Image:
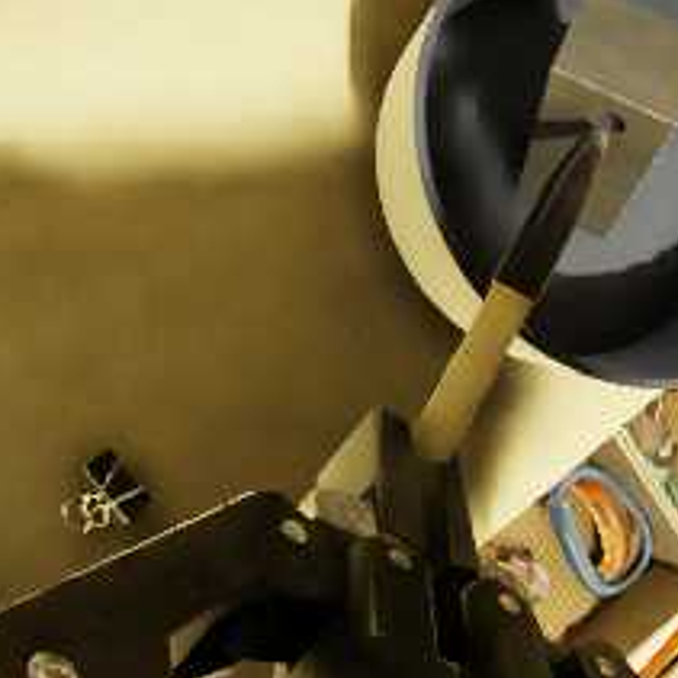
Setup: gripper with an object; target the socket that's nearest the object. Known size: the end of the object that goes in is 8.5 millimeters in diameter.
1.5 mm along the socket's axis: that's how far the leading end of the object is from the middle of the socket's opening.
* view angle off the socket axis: 67°

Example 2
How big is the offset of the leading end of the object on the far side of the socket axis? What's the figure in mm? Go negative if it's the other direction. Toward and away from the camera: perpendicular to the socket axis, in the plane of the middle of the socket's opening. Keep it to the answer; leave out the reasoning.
1.8
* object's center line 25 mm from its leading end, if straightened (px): x=546, y=249
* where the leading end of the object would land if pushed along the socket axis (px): x=602, y=122
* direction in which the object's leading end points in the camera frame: [0.47, -0.88, 0.07]

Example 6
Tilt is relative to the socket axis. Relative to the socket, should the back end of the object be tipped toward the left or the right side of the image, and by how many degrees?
Toward the right side, 4 degrees

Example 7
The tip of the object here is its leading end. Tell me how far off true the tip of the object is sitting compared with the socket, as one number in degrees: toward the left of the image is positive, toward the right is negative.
-4°
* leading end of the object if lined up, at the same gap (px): x=599, y=125
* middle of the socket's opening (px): x=602, y=118

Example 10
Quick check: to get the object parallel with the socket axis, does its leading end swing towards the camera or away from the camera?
away

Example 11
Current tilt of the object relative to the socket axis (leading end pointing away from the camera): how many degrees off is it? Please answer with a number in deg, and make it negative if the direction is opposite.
-7
